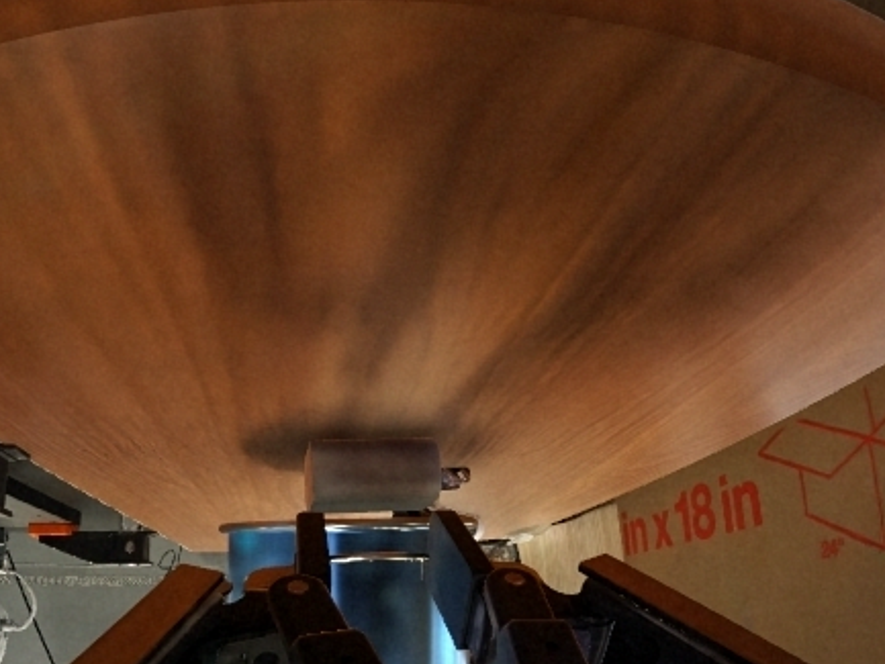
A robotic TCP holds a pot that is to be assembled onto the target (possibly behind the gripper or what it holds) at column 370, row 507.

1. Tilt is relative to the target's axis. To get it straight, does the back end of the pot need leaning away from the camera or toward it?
Toward the camera
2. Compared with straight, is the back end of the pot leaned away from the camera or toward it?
Away from the camera
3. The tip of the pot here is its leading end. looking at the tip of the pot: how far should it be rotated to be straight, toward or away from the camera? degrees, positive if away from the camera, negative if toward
+6°
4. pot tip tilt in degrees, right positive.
2
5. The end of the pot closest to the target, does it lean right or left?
It leans right.
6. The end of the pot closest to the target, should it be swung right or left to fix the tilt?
It should be swung left.
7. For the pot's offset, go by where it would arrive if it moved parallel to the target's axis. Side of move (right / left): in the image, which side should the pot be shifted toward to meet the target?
Right
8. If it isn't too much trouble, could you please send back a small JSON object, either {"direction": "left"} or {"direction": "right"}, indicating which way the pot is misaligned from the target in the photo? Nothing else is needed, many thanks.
{"direction": "left"}
